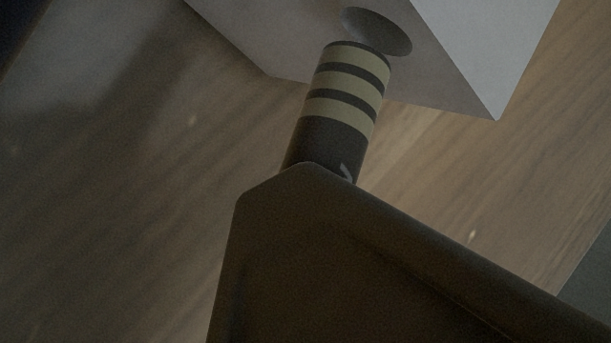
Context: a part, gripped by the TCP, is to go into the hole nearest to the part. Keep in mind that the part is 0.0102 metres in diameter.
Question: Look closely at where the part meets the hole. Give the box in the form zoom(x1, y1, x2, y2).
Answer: zoom(220, 0, 490, 270)
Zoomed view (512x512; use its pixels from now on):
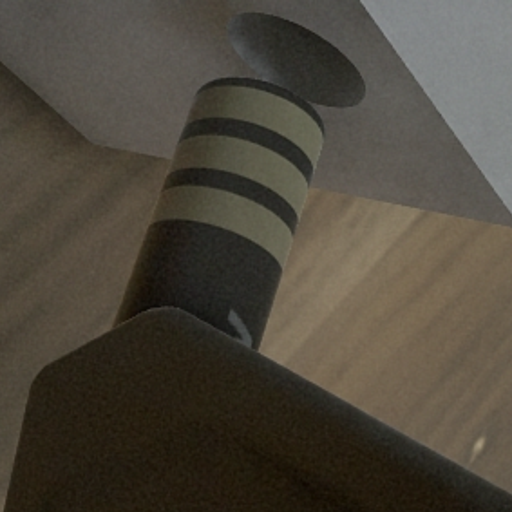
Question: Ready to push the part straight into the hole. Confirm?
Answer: Not yet. Swing the part's rear end 10 degrees left and 9 degrees away from the camera, pivoting on its leading end. Shift the part 1 mm right and 2 mm toward the camera. Then push it straight in.
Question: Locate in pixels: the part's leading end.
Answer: [264, 103]
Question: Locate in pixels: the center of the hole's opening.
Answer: [295, 62]
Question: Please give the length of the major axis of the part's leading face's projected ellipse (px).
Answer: 136
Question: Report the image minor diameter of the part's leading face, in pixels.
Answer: 70
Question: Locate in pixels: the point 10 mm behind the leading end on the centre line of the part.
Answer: [224, 219]
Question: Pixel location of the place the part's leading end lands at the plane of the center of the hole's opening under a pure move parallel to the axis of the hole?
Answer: [282, 69]
